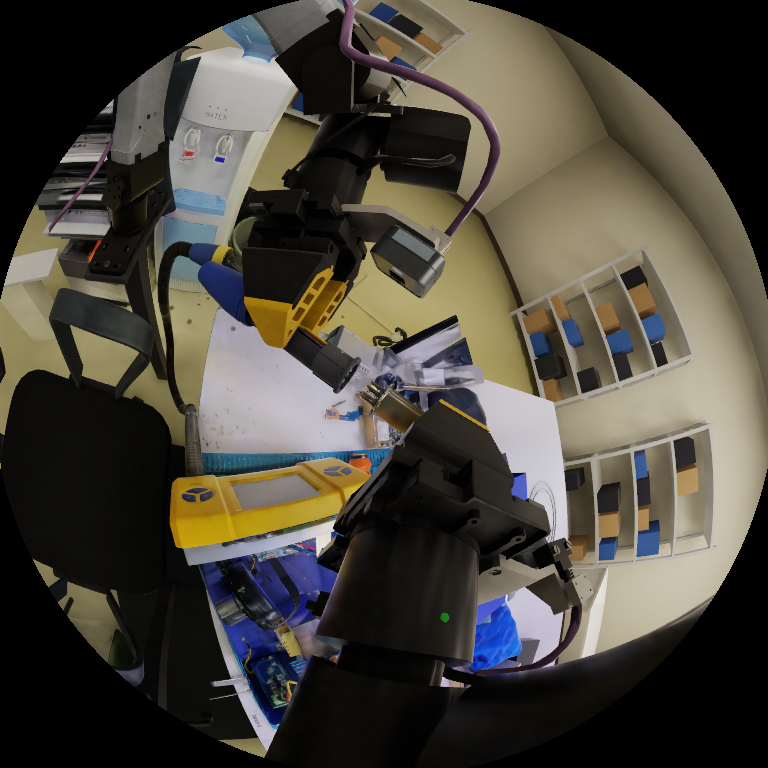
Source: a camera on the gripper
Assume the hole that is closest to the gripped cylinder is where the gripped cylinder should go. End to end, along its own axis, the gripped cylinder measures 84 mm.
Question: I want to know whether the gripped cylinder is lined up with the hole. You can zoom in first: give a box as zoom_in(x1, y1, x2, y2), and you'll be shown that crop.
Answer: zoom_in(300, 320, 420, 440)
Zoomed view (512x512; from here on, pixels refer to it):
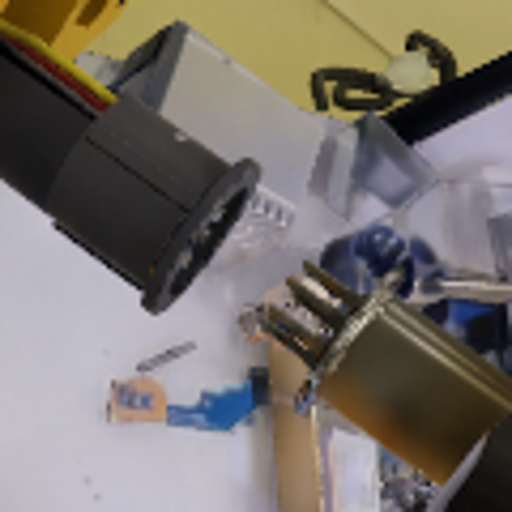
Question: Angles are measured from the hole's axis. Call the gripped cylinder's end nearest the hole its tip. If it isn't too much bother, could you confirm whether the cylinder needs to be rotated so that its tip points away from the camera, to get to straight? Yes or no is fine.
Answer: No
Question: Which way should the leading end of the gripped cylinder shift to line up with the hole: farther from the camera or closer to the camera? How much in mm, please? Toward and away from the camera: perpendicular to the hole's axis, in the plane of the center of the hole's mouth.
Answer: Can't tell exactly from this view: probably between 16 mm closer and 4 mm farther. I'd look again from closer, or from another side.
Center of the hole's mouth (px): (208, 241)
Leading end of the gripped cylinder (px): (284, 292)
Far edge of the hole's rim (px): (216, 246)
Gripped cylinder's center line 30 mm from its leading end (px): (434, 402)
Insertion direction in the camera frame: [-0.81, -0.58, 0.03]
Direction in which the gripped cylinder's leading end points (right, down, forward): [-0.80, -0.58, 0.13]
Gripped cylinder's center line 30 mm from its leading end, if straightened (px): (435, 400)
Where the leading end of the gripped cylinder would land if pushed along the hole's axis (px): (212, 239)
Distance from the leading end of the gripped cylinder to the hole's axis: 2 mm
